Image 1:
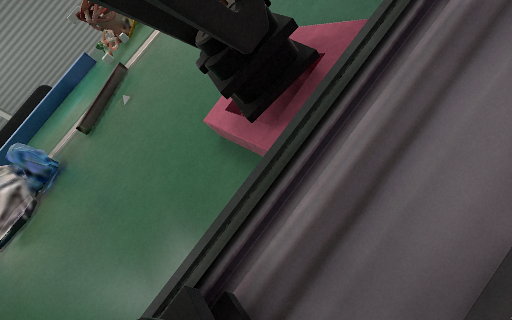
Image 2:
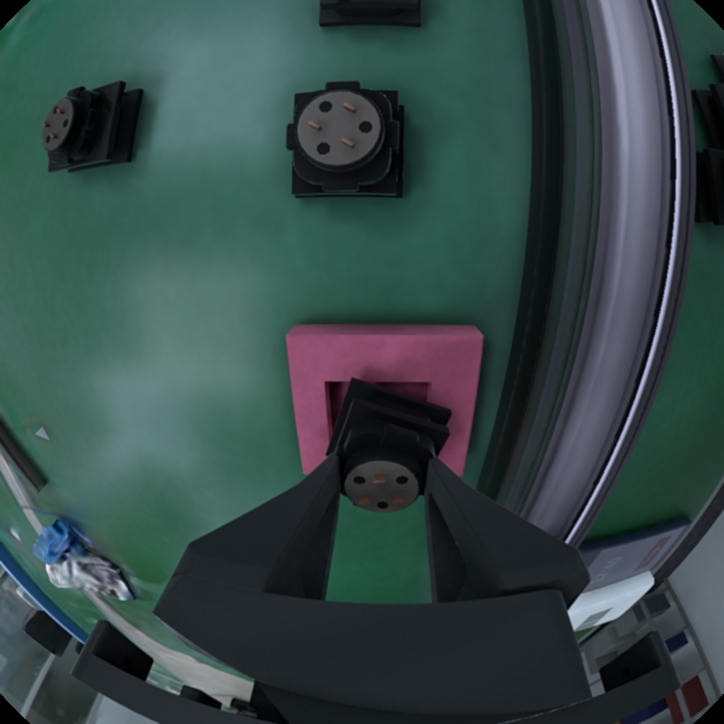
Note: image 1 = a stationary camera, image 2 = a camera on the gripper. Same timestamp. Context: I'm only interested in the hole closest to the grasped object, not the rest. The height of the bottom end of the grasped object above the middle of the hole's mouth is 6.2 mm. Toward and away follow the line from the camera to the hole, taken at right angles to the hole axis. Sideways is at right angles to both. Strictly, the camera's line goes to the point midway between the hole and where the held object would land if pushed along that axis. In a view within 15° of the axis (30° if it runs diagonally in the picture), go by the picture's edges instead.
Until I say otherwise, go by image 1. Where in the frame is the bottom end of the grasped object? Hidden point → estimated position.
x=267, y=76

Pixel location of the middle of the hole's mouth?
x=269, y=84

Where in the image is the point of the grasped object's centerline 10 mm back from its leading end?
x=254, y=62

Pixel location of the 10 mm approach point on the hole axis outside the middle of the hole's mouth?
x=258, y=71

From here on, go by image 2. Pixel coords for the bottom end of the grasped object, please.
x=386, y=431

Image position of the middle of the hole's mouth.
x=377, y=424

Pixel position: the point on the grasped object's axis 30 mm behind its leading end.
x=382, y=478

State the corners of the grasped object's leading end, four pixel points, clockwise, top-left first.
x=351, y=376, x=451, y=409, x=414, y=477, x=326, y=450

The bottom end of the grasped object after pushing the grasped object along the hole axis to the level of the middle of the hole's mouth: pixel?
x=386, y=424

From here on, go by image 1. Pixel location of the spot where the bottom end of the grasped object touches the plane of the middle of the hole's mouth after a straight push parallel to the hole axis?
x=274, y=85

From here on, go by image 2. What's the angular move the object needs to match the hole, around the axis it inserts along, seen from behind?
19 degrees counterclockwise

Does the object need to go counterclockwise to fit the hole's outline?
Yes

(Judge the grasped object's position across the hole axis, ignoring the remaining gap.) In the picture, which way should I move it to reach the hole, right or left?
left

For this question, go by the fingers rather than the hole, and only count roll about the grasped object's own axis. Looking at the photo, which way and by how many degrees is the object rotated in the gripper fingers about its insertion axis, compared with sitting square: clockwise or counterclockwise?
clockwise, 18°

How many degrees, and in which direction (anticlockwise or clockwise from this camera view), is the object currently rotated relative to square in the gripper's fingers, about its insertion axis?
18°, clockwise

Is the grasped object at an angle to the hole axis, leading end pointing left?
no

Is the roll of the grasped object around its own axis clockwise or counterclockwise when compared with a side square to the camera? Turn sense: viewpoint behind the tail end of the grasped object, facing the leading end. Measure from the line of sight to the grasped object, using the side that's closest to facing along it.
clockwise

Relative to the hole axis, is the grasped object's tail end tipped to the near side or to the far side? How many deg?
far side, 1 degree

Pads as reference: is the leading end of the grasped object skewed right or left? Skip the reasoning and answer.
right

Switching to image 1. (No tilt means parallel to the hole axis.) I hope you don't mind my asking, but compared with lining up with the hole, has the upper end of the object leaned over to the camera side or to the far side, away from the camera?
Far side

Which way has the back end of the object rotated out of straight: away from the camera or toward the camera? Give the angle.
Away from the camera, 2°
